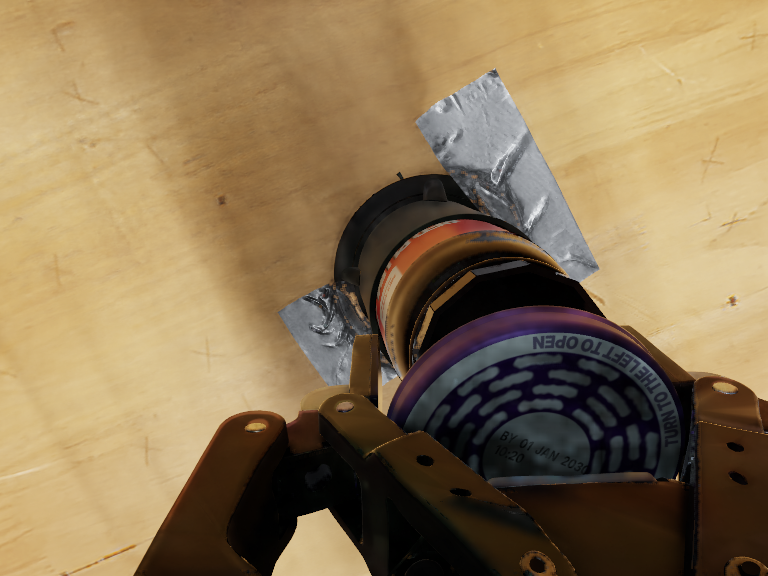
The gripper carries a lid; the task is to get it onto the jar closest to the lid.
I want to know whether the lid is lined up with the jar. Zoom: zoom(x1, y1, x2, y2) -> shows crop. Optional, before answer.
zoom(308, 90, 768, 550)
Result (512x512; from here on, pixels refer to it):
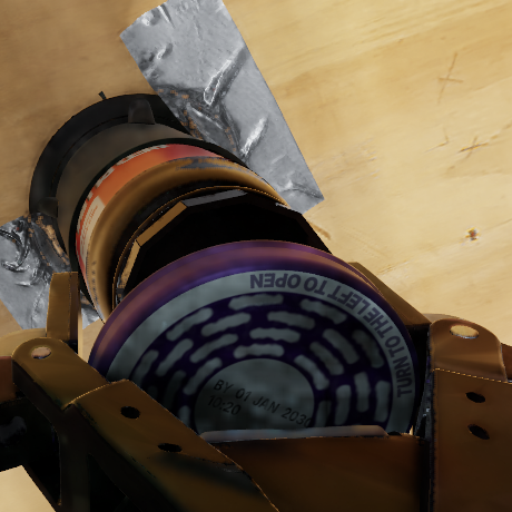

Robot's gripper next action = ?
Swing the lid's back end 4° to the right and 6° toward the top of the picture, pivoting on its leading end. Move the lid 9.5 mm to the right and 4.2 mm toward the top of the picture. Then guide it straight on.
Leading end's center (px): (243, 387)
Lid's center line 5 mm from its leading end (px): (250, 402)
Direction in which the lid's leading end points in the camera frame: [-0.03, -0.33, 0.94]
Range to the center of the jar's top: 16.2 cm
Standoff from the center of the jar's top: 34.7 mm
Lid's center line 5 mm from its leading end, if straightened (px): (252, 399)
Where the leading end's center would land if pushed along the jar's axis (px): (196, 321)
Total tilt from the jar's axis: 7°
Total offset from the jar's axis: 10.4 mm
